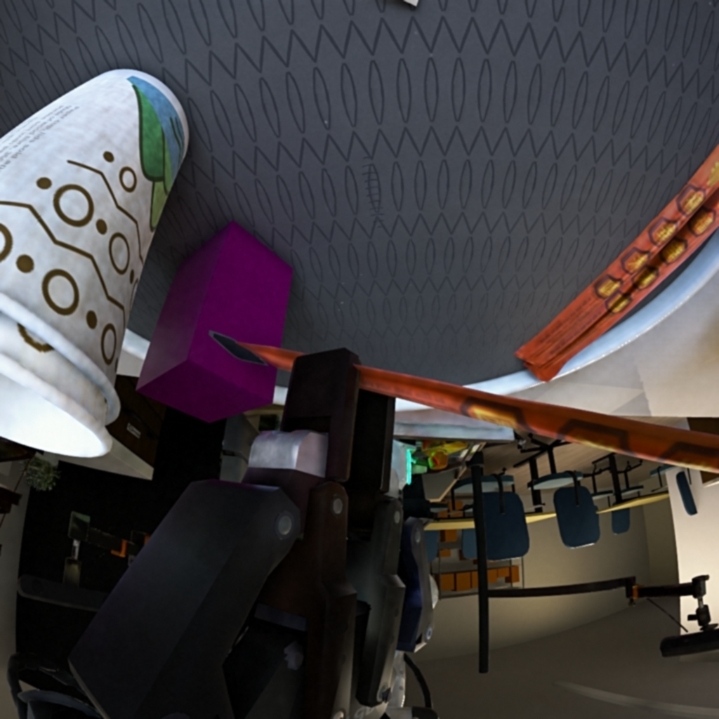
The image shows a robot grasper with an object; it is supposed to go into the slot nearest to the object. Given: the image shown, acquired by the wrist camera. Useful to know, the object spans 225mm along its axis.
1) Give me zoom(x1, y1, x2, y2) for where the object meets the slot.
zoom(170, 140, 490, 460)
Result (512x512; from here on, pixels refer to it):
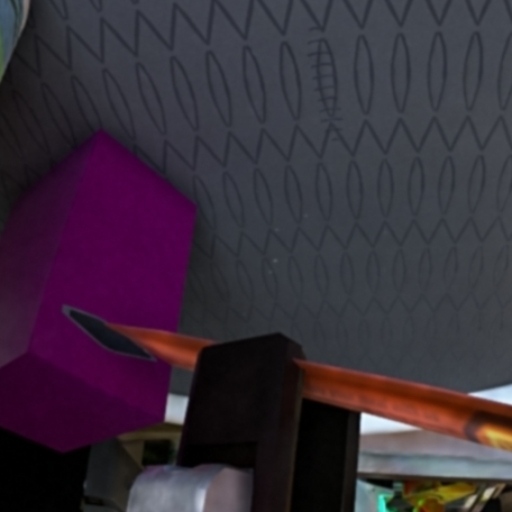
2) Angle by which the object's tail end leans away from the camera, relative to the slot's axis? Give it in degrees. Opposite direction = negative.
-14
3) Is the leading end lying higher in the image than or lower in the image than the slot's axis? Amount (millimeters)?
Lower, 4.6 mm
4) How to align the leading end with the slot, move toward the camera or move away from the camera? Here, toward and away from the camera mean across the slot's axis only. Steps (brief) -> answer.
Leading end at (138, 344), slot at (111, 338)
Gap along the axis ≈ 4.8 mm
Pushed straight in, it lands at (127, 350)
Its miss has a component of 9.2 px away from the camera
Scale that way ≈ 2.73 px/mm
Offset = 9.2 / 2.73 = 3.4 mm
=> Toward
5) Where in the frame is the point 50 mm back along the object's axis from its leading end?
(287, 379)
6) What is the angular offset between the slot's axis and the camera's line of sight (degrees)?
43°
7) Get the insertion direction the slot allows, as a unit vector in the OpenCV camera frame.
[-0.81, 0.28, 0.51]
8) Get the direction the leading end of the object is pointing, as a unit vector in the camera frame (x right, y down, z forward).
[-0.79, -0.15, 0.60]
